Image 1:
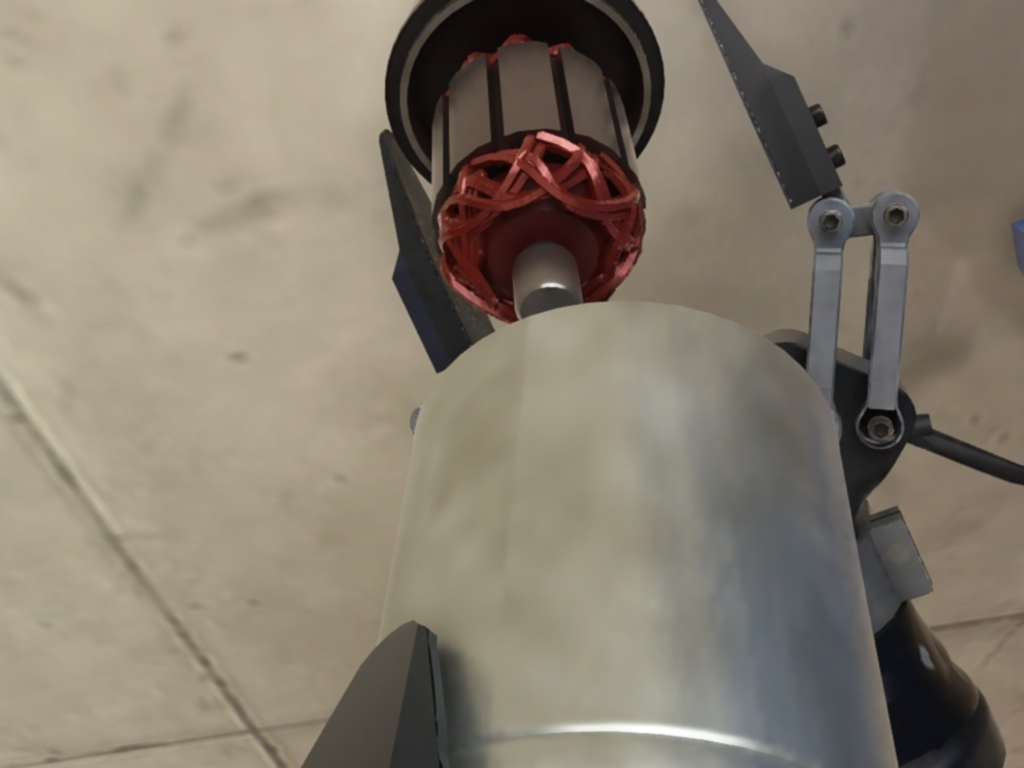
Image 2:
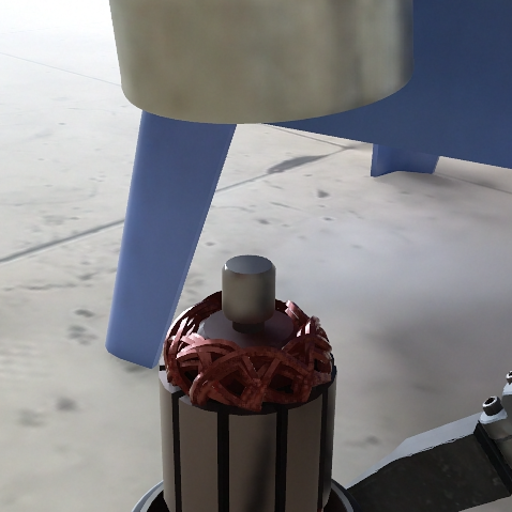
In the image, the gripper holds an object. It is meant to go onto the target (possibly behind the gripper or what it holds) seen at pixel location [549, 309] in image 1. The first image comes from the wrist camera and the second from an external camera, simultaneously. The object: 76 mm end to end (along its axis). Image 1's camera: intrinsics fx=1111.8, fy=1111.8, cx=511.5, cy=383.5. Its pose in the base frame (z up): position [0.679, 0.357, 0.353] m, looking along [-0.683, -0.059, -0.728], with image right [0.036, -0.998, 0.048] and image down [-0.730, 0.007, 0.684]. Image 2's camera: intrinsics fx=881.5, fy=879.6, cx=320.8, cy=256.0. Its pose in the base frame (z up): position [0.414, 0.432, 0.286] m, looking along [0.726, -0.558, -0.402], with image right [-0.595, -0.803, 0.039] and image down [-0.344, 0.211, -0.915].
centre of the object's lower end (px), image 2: x=268, y=74
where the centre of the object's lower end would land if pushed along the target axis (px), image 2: x=266, y=250
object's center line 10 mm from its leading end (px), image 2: x=264, y=25

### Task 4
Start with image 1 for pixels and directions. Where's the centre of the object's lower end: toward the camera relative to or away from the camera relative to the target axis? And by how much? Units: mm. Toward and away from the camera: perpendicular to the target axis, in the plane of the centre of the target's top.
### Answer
2.9 mm toward
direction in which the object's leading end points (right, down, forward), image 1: [0.07, -0.69, 0.72]
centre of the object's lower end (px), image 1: x=622, y=462
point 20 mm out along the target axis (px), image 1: x=559, y=391
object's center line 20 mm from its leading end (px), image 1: x=621, y=577
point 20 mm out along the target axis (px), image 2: x=249, y=175

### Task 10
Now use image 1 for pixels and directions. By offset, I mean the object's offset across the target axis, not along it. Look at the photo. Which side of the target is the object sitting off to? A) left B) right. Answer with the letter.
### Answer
B

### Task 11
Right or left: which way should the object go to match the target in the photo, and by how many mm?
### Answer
Left, 7.8 mm
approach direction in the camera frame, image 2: [-0.04, 0.91, 0.40]

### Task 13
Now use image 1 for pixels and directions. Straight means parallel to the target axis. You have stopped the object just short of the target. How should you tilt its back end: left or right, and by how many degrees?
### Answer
Right, 7°
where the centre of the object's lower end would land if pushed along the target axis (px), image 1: x=594, y=289
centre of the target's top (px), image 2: x=249, y=264

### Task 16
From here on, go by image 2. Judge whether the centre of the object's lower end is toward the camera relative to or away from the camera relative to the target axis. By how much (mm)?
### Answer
7.5 mm away

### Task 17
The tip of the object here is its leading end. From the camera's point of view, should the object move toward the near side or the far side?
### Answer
Toward the near side.

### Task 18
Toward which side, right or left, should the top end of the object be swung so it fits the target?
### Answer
right

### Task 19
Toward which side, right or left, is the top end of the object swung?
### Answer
left
